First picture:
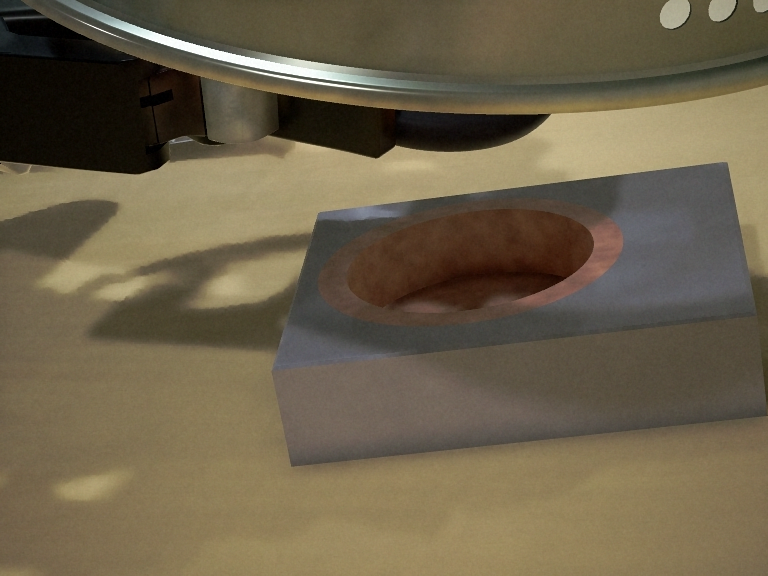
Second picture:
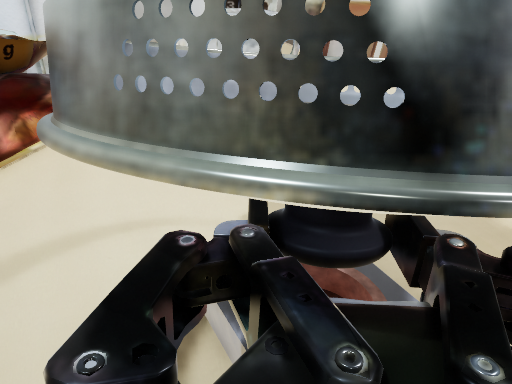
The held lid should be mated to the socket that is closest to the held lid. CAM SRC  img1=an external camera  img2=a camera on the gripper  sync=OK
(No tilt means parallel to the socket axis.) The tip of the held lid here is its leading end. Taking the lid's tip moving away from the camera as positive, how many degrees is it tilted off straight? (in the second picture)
-13.6°
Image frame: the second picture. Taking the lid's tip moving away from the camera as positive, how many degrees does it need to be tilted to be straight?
13.6°
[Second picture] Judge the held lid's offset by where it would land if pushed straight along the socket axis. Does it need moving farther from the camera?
Yes.
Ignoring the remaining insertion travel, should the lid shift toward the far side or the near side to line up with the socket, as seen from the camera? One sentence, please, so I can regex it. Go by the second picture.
It should shift toward the far side.
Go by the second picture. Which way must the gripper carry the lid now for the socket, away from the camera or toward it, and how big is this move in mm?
Away from the camera, 2.5 mm.
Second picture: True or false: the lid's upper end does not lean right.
true
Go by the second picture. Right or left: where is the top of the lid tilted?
left
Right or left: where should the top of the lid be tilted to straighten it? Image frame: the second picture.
right
